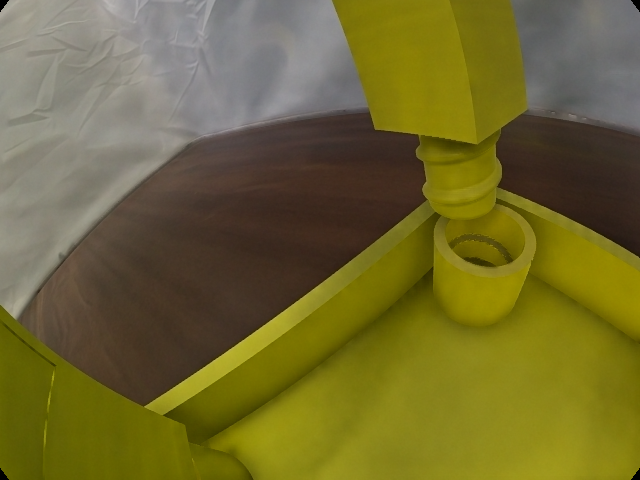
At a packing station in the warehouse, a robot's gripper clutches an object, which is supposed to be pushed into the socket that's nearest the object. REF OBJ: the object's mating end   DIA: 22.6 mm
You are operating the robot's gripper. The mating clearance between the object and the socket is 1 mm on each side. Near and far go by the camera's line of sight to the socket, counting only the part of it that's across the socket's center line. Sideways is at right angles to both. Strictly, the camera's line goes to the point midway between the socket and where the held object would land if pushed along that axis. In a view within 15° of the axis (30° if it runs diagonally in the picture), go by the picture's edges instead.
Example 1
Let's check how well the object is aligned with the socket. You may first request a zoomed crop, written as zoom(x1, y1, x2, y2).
zoom(250, 0, 620, 370)
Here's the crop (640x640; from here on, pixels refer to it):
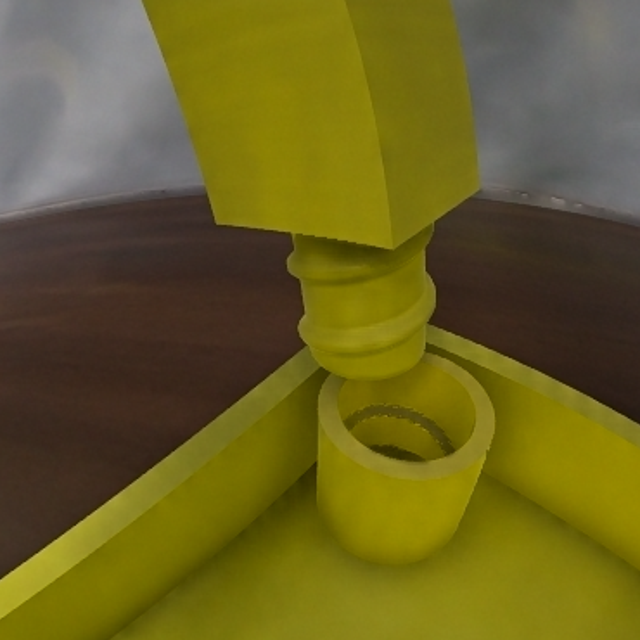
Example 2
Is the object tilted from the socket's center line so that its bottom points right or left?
Right
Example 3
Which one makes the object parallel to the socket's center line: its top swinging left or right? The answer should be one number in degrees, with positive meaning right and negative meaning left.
4
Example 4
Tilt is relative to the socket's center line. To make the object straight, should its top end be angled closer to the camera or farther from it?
It should be angled closer to the camera.
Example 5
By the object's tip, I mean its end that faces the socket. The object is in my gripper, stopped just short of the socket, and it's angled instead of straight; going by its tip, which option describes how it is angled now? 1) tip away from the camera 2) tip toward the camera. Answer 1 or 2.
2
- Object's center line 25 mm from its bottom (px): [353, 202]
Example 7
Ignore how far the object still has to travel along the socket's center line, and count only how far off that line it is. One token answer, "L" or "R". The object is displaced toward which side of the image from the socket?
L
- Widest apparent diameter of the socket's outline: 139 px
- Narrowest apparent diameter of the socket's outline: 98 px
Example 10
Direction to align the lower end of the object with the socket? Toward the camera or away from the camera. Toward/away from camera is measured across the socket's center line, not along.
Toward
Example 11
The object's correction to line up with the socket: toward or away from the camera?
Toward
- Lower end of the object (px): [367, 345]
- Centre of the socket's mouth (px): [407, 405]
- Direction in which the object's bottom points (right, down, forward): [0.33, 0.76, 0.56]
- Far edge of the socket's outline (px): [409, 360]
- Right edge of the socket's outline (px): [476, 414]
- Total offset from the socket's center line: 10 mm
